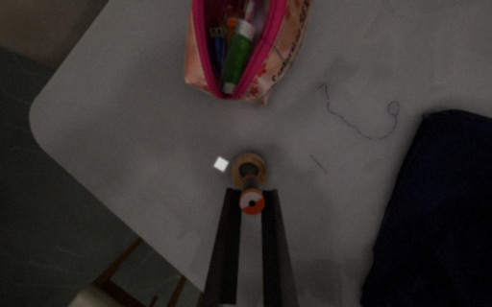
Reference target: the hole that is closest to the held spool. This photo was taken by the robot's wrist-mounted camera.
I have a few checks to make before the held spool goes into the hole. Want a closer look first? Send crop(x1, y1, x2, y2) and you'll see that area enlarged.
crop(190, 130, 290, 230)
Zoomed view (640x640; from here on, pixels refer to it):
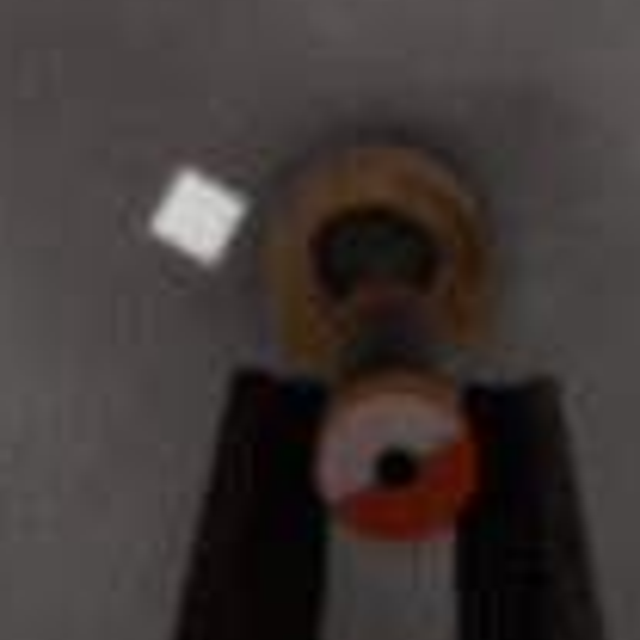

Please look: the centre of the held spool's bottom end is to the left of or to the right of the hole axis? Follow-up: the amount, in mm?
2.7 mm right

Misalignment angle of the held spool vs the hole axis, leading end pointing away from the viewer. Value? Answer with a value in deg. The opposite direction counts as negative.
6

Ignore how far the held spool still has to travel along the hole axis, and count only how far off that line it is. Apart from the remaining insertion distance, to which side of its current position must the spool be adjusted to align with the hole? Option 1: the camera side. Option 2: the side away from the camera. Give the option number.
1

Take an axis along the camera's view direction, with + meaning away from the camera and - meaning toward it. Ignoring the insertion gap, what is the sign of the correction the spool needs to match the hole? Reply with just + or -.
-

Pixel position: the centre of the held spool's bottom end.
[386, 334]

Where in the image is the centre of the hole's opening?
[373, 275]

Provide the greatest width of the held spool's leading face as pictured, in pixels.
106

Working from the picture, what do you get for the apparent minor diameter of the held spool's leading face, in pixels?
104

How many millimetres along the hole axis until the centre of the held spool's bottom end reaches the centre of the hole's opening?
Can't tell exactly at this size: about 21 to 42 mm. A closer look would settle it.

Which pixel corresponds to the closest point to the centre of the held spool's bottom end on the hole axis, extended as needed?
[370, 321]

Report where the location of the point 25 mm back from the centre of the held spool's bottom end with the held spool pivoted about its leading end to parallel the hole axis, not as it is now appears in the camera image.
[385, 395]

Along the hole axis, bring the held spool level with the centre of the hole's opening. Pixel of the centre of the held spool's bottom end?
[387, 286]
